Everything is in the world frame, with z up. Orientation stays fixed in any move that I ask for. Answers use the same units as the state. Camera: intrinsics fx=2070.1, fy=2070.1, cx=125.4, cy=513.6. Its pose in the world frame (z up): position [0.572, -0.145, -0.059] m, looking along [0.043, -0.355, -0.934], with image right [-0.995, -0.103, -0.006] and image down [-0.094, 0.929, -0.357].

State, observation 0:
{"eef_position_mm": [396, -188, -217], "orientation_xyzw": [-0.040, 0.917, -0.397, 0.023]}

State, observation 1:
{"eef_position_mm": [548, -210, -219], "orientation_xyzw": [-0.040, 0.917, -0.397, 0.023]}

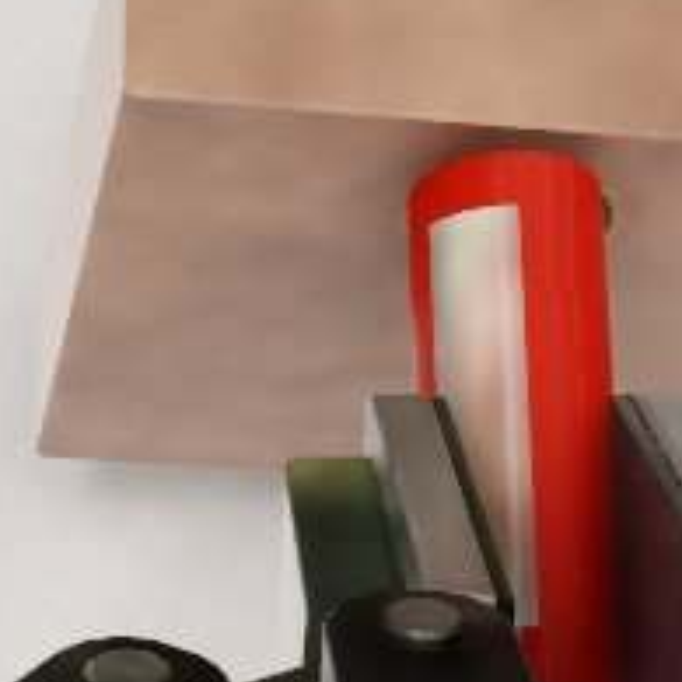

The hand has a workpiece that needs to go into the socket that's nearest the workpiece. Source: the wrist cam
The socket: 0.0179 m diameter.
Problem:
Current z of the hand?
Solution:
-219
